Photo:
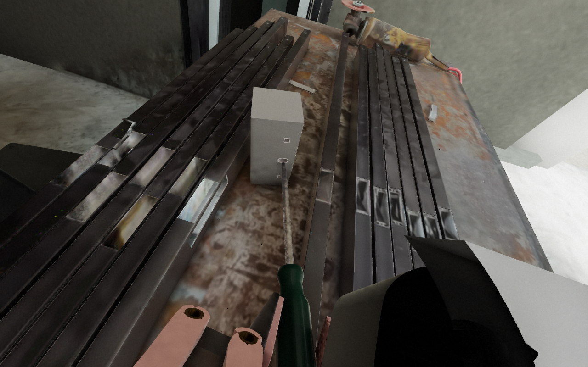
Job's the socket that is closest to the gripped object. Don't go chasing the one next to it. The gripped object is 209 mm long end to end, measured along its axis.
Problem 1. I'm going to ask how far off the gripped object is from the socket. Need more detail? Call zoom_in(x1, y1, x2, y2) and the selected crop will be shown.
zoom_in(240, 120, 340, 220)
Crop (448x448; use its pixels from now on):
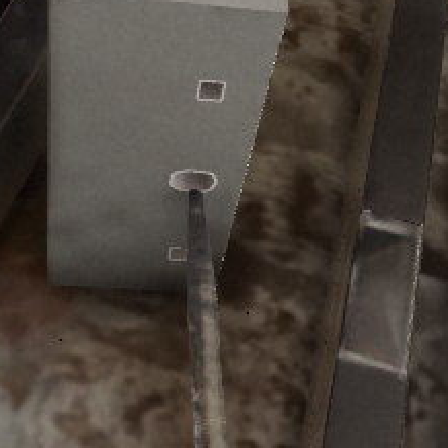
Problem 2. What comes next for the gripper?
Swing the gripped object's tail end 13 degrees further from the camera, pivoting on its leading end. Shift the gripped object 0.30 cm nearer to the camera. Then push it straight in.
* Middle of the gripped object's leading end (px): (195, 190)
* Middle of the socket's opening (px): (193, 181)
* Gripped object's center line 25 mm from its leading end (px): (199, 253)
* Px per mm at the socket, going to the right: 3.9
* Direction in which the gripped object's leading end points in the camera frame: [-0.07, -0.67, 0.74]
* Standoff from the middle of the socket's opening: 0.07 cm
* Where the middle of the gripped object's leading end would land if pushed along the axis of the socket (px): (195, 188)
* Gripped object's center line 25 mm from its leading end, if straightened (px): (198, 269)
